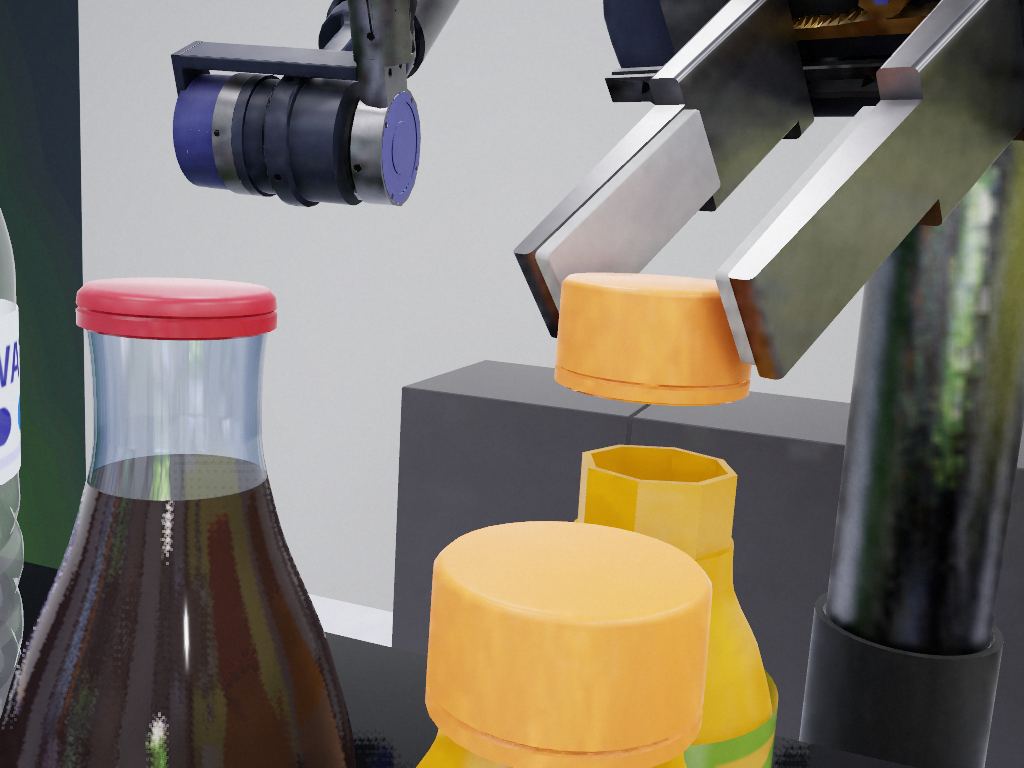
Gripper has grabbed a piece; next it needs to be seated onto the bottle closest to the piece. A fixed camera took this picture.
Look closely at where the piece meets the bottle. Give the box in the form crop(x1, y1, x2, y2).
crop(510, 240, 840, 570)
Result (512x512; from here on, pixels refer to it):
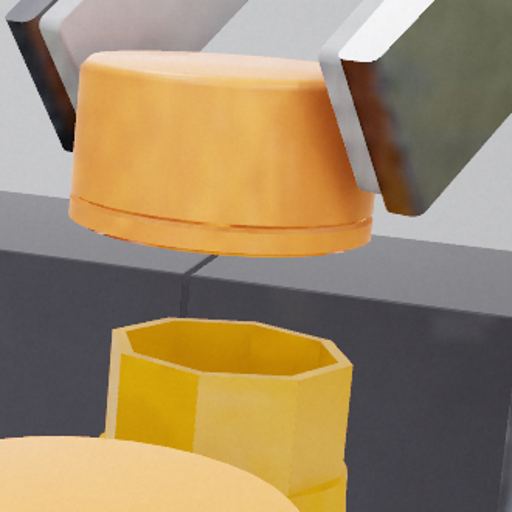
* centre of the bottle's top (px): [229, 346]
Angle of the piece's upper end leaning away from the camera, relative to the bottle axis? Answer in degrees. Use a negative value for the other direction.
0
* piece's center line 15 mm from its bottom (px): [229, 89]
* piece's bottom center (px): [217, 227]
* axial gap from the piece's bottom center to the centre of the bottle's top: 14 mm
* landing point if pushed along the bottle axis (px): [207, 349]
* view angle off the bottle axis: 76 degrees
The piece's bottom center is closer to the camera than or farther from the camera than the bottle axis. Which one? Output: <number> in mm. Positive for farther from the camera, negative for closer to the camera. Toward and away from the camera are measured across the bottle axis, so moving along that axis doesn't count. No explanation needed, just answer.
-2
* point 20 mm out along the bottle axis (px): [244, 168]
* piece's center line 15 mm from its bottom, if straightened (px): [229, 89]
